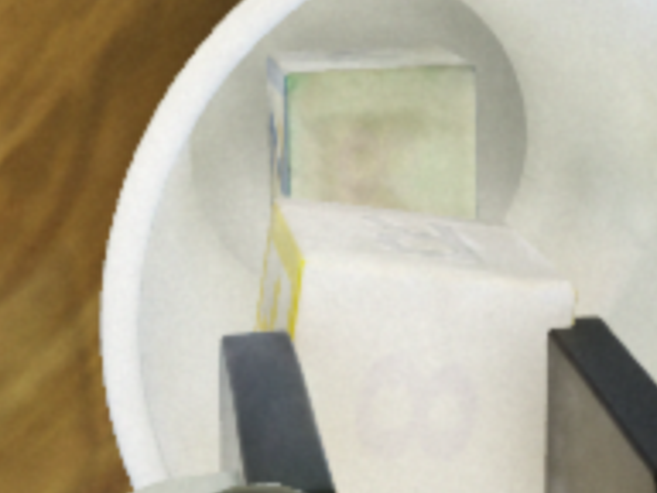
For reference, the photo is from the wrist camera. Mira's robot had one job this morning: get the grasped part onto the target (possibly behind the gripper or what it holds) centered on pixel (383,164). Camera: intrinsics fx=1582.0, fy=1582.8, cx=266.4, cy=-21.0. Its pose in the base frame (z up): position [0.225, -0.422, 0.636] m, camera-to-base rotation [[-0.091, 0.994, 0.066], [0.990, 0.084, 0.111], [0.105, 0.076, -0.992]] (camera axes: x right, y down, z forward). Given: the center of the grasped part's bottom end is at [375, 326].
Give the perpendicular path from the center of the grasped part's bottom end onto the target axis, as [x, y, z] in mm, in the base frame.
[-10.3, 9.6, 0.0]
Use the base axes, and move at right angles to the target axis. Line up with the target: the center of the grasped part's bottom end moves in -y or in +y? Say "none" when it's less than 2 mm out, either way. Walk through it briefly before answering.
Move right ≈ 10.5 mm, along [-0.09, 1.00, 0.00]
Move down in the image ≈ -9.4 mm, along [1.00, 0.09, 0.00]
y: 10.5 × 1.0 + -9.4 × 0.09 = 9.7 mm
Final answer: +y
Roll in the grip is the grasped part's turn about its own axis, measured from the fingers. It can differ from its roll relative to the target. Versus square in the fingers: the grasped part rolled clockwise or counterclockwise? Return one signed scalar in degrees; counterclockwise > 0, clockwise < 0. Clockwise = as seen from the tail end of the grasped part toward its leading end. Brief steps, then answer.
Across its leading end, its midline runs from [255, 313] to [492, 338]
Square in the fingers, that would run from [254, 331] to [494, 320]
So it's rolled about 9° clockwise
Final answer: -9
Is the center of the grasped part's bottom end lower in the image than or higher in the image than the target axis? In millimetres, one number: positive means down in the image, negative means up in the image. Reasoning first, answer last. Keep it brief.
Leading end at [375, 326], target at [383, 164]
Gap along the axis ≈ 52.5 mm
Pushed straight on, it lands at [316, 225]
Its miss has a component of 60.4 px down in the image
Scale that way ≈ 6.41 px/mm
Offset = 60.4 / 6.41 = 9.4 mm
Final answer: +9.4
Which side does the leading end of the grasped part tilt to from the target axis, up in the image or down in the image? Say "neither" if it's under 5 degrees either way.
neither
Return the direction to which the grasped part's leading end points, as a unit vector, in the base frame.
[-0.01, 0.00, -1.00]
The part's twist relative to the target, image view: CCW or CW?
CW
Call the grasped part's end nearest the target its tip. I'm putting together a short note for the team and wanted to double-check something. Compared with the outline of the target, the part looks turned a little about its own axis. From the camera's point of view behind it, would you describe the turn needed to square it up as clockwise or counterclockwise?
Counterclockwise
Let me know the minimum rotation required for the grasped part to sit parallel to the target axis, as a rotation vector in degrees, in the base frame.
[0, -1, 0]
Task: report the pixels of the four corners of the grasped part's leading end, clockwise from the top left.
[271, 193], [510, 220], [475, 454], [238, 432]
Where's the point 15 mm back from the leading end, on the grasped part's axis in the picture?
[398, 367]
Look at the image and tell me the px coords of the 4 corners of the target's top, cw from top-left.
[284, 71], [477, 63], [481, 254], [289, 265]
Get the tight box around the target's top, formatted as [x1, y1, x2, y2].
[284, 63, 481, 265]
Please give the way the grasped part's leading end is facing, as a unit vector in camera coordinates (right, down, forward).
[-0.10, -0.09, 0.99]
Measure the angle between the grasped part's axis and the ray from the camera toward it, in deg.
20
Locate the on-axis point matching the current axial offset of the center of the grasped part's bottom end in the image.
[461, 247]
